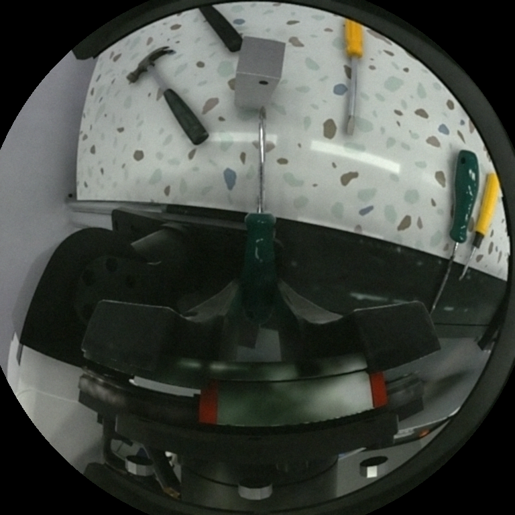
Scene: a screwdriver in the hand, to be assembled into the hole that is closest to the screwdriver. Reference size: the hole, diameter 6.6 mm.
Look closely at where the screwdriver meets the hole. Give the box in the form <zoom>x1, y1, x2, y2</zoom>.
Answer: <zoom>220, 50, 320, 150</zoom>
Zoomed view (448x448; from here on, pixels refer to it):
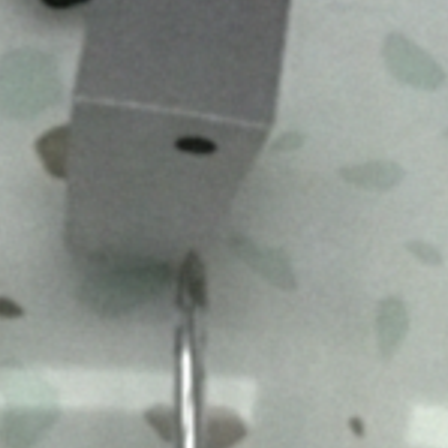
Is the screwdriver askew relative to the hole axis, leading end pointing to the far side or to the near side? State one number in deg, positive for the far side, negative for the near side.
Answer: +2
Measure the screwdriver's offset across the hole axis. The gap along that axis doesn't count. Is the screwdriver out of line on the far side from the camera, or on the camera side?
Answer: On the far side from the camera, 3.9 mm.
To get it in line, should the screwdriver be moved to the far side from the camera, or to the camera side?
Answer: To the camera side, 3.9 mm.
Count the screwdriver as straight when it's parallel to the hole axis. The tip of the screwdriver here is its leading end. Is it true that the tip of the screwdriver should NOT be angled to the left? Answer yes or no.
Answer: yes
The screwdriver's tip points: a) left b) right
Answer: a
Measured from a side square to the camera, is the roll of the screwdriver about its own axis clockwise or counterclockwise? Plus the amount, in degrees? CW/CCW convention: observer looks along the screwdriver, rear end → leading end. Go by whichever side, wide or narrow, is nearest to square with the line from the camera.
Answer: Unclear from this view: somewhere between 17° clockwise and 26° counterclockwise. I'd look again from closer, or from another side.
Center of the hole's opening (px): [195, 145]
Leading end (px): [192, 250]
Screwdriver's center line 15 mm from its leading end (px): [190, 339]
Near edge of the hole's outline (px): [196, 136]
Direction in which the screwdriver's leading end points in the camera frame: [0.02, -0.93, -0.37]
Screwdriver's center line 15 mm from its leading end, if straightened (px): [180, 339]
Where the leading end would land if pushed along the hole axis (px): [206, 158]
